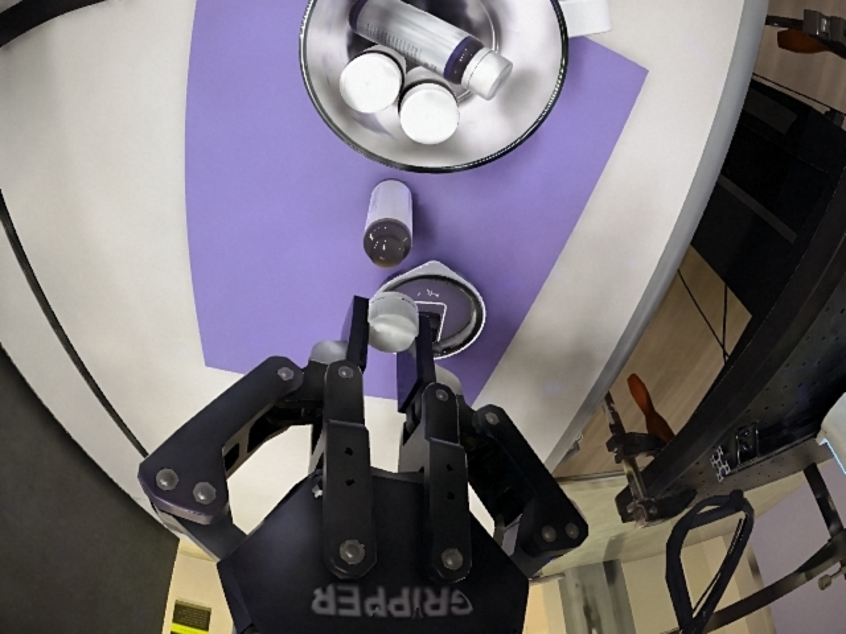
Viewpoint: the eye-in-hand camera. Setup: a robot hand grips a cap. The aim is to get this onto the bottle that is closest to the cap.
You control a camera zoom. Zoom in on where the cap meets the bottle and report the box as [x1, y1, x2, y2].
[310, 210, 460, 360]
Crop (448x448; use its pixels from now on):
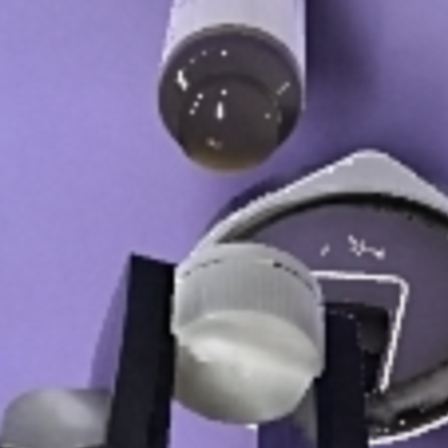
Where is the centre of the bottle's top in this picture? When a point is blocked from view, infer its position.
(227, 132)
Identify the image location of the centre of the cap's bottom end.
(242, 301)
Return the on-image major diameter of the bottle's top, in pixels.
103
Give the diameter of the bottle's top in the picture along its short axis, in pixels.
85
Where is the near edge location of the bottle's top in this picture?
(230, 89)
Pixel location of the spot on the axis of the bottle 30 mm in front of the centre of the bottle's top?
(219, 251)
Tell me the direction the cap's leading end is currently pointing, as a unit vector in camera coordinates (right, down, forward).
[-0.04, -0.68, 0.73]
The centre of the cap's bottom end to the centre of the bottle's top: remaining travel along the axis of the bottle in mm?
35.1 mm
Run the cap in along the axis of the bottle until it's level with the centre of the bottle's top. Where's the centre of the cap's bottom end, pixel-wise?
(248, 158)
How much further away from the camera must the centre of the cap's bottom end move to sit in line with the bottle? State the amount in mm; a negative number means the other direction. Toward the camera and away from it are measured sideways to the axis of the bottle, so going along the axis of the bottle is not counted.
-4.5
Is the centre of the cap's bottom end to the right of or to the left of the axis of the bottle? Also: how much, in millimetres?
3.5 mm right
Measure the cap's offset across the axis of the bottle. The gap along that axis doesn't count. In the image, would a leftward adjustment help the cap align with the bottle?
Yes
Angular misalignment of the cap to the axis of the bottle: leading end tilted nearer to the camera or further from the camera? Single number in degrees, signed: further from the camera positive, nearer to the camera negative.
-1
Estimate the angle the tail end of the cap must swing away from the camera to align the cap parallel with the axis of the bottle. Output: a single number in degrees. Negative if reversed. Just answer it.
-1
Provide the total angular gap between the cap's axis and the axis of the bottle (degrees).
1
